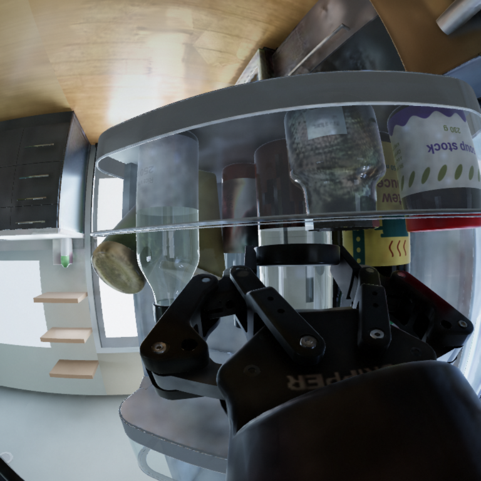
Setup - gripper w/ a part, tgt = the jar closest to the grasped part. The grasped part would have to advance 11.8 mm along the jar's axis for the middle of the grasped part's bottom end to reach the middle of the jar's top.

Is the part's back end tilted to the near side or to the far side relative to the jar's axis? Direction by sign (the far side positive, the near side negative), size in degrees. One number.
-6
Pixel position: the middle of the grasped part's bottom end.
(296,248)
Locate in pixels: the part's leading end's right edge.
(339,246)
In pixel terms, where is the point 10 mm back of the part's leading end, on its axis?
(296,262)
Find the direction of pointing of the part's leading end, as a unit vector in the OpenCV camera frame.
[0.01, -0.99, 0.12]
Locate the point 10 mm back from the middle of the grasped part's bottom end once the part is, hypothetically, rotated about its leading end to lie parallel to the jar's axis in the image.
(296,262)
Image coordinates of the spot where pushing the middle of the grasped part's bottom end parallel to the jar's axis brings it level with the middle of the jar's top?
(296,230)
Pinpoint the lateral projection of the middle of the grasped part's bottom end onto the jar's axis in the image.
(342,246)
